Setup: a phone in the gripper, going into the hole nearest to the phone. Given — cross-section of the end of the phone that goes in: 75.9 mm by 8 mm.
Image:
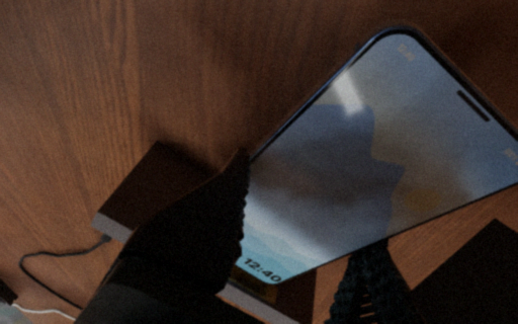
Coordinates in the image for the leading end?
(227, 255)
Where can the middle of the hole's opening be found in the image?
(220, 264)
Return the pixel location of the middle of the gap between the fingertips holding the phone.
(304, 203)
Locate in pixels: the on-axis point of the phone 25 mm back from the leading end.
(248, 242)
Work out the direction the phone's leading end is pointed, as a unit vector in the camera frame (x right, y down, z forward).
[-0.56, 0.53, 0.64]
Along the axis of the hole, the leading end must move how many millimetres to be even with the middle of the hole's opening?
7.3 mm
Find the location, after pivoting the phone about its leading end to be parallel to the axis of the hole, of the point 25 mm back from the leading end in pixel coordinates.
(248, 242)
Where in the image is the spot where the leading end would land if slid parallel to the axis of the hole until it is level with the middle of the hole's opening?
(222, 258)
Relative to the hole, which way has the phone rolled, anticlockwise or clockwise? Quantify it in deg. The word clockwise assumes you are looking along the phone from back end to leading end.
1° clockwise
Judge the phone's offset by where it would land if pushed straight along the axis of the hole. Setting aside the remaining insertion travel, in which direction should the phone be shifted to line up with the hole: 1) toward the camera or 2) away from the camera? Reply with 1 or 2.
1
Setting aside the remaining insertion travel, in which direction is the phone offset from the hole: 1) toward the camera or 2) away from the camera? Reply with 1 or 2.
2
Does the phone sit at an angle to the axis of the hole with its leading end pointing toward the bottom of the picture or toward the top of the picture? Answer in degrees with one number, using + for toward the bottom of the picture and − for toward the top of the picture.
0
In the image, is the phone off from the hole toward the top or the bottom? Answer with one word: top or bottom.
top
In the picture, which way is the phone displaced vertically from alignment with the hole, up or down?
Up
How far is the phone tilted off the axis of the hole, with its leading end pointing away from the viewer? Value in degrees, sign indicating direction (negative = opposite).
0
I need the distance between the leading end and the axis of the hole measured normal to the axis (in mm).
4.1
